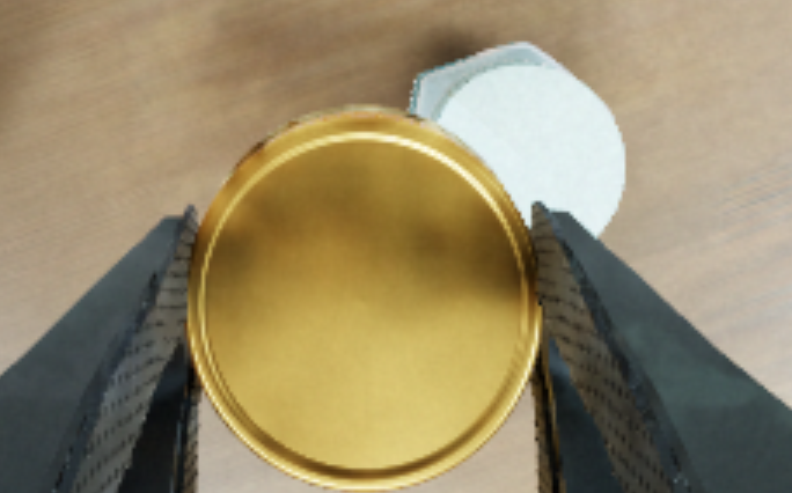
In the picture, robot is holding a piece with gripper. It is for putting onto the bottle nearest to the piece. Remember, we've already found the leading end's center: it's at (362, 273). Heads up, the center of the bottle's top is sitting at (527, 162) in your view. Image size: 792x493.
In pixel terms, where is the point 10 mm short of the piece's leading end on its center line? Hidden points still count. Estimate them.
(363, 297)
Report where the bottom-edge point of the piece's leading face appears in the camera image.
(362, 450)
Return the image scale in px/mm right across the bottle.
5.7
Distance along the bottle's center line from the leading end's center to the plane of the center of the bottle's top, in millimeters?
Hard to tell from nearly end-on: probably 40 to 56 mm. A side view would settle it.
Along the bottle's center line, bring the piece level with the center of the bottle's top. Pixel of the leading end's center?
(363, 207)
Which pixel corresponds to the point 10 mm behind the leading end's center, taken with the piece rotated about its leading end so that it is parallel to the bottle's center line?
(361, 296)
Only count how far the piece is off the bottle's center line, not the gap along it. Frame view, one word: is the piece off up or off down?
down
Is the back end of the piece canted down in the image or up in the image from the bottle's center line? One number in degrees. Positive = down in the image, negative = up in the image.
0
